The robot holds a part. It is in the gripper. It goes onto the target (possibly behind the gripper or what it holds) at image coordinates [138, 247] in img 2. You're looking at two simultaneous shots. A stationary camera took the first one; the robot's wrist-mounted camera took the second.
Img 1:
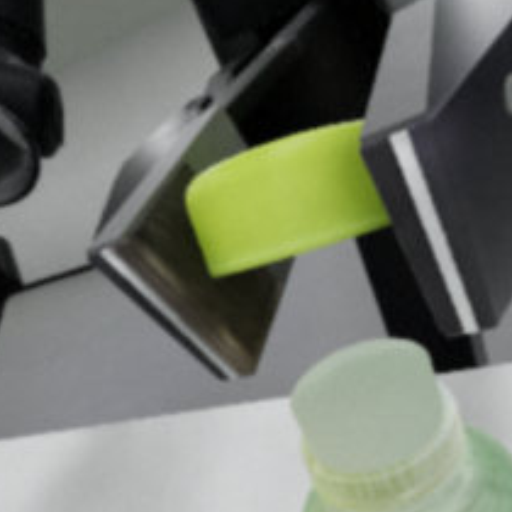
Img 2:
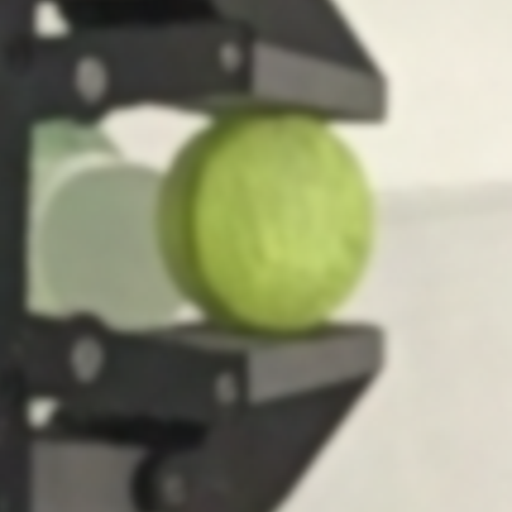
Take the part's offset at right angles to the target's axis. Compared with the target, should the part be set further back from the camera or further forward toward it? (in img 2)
Further forward
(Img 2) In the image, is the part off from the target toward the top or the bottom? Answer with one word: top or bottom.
top
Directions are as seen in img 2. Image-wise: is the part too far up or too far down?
Too far up
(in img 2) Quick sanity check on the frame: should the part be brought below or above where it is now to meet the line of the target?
Below
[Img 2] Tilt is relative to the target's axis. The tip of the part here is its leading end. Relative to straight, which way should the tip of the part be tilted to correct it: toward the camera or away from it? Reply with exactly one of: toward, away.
toward
